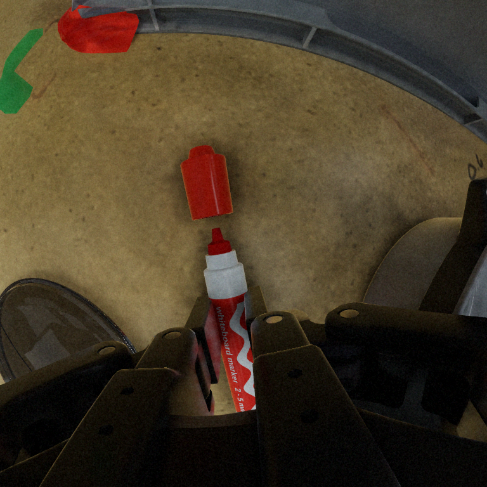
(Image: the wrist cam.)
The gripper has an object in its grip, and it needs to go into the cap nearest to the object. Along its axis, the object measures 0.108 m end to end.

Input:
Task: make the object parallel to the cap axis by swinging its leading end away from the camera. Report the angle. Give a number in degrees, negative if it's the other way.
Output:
-1
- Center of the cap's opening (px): (212,216)
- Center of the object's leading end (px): (215,228)
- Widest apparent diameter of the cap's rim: 34 px
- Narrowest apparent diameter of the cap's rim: 1 px
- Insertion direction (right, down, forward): [-0.18, -0.98, -0.11]
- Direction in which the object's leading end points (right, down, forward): [-0.17, -0.98, -0.09]

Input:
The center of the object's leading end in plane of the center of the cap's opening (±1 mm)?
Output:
No
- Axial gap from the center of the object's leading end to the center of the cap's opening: 4.8 mm
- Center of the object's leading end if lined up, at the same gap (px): (215,228)
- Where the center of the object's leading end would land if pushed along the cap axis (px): (213,216)
